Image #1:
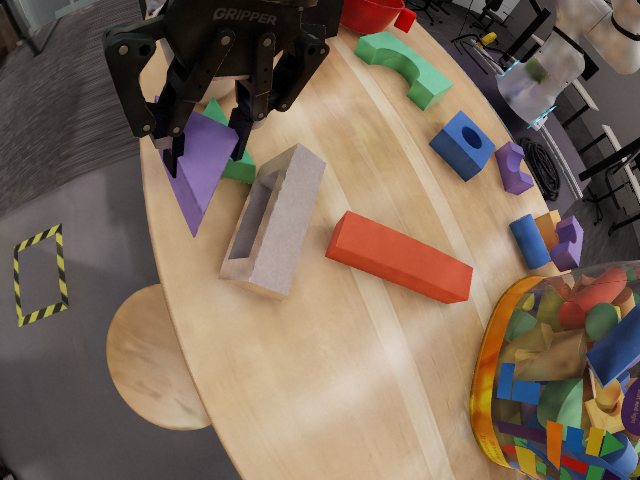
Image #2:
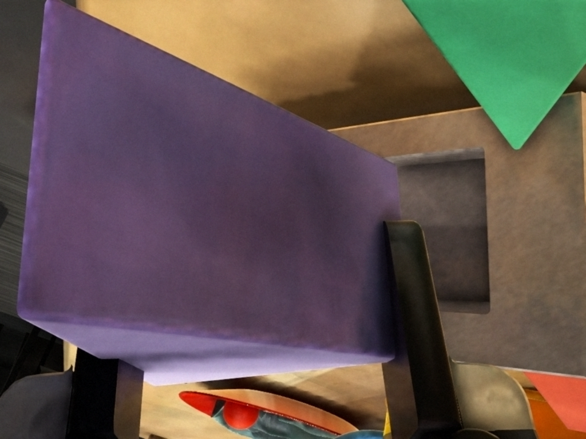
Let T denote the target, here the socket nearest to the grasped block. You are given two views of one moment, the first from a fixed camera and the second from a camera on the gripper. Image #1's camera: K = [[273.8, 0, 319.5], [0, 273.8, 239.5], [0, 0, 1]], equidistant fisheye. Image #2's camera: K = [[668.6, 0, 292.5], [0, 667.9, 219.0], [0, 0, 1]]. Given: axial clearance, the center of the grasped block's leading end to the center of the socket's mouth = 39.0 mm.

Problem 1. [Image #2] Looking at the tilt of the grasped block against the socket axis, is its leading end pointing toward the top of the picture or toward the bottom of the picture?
down

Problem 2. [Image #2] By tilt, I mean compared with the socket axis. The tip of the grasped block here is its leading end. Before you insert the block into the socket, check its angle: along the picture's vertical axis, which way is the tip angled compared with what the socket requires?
Down

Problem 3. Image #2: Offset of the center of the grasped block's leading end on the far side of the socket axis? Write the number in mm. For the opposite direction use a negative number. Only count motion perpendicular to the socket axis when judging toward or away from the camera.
-2.1

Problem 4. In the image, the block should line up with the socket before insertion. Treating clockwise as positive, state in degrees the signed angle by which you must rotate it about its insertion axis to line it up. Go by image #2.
+11°

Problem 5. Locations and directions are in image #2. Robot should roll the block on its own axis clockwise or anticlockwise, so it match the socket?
clockwise

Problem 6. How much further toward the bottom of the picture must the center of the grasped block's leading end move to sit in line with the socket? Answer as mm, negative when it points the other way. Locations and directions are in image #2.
-11.7

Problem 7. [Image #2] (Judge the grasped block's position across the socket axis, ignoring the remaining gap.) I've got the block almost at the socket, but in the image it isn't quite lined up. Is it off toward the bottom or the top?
bottom

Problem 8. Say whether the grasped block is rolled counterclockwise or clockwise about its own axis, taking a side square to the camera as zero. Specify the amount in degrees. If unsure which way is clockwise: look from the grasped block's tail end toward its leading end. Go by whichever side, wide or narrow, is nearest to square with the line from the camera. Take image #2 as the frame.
16 deg counterclockwise
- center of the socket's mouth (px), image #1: x=253, y=214
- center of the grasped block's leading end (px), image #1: x=217, y=183
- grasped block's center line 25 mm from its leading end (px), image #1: x=186, y=169
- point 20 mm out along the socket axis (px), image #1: x=232, y=202
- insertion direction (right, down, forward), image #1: [0.71, 0.40, 0.58]
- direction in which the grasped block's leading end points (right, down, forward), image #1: [0.83, 0.37, 0.41]
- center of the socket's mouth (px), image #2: x=354, y=233
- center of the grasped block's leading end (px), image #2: x=263, y=287
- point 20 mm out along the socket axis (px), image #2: x=306, y=234
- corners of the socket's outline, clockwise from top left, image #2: x=252, y=171, x=485, y=145, x=490, y=314, x=255, y=299
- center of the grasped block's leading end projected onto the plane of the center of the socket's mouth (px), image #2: x=364, y=276
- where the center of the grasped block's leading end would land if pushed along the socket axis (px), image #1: x=261, y=208
